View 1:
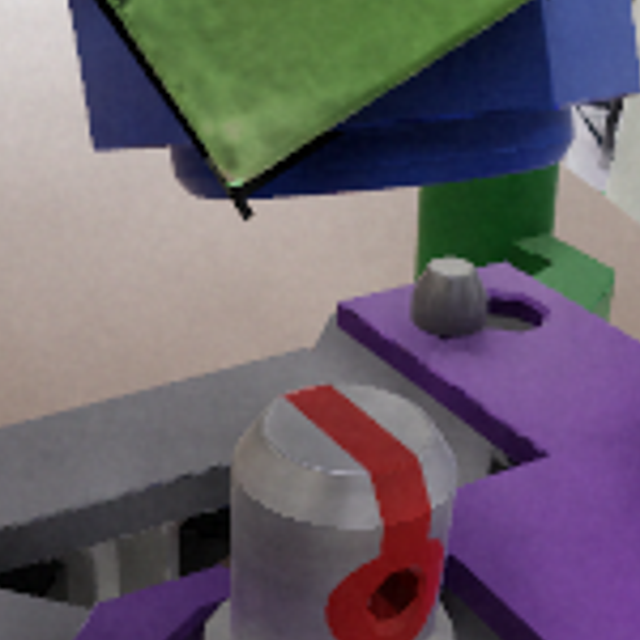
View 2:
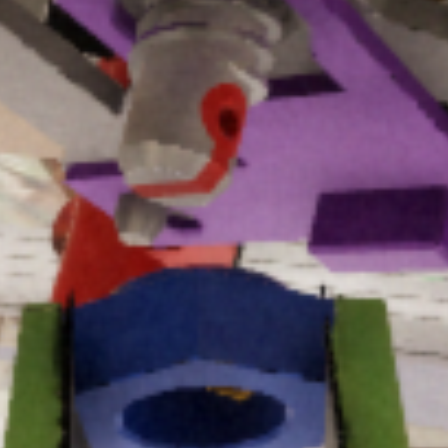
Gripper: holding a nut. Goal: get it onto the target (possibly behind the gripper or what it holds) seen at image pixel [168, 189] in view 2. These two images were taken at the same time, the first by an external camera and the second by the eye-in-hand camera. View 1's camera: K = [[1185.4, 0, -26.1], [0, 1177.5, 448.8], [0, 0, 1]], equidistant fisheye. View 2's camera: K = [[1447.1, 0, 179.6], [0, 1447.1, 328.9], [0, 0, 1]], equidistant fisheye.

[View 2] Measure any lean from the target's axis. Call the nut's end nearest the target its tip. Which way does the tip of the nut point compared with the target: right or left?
Left
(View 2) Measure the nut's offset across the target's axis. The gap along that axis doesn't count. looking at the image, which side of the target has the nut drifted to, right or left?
right
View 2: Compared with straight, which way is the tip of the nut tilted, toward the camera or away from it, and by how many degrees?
Away from the camera, 10°
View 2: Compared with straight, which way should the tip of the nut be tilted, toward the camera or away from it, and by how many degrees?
Toward the camera, 10°
